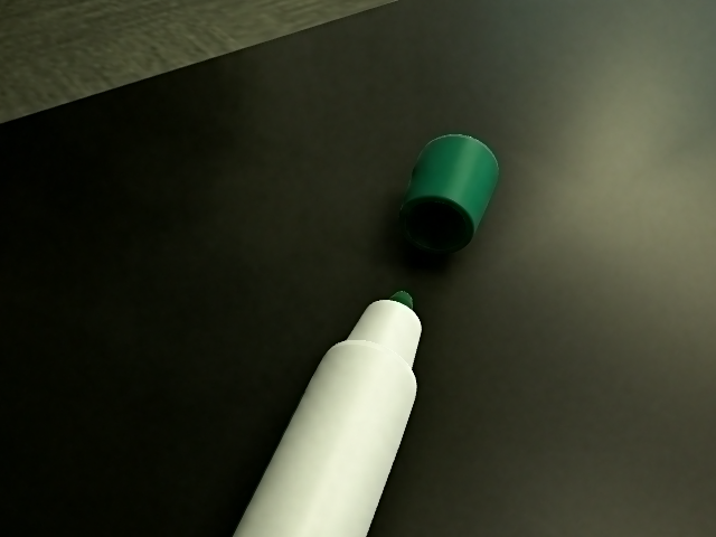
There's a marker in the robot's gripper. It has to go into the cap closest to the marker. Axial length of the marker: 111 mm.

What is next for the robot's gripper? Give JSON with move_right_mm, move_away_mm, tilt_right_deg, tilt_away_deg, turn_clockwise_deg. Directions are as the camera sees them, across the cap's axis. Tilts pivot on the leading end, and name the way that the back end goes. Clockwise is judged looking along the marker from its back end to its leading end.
{"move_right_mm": 0.4, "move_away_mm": 1.5, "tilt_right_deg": 0, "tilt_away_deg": 2, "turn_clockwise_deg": 0}
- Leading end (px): (403, 297)
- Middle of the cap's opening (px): (435, 226)
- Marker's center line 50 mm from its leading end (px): (309, 515)
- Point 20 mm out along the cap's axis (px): (409, 289)
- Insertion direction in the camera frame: [0.32, -0.65, 0.69]
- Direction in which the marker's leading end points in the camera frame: [0.32, -0.62, 0.72]
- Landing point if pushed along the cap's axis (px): (435, 221)
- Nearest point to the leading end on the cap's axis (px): (403, 302)
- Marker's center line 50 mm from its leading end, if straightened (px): (309, 521)
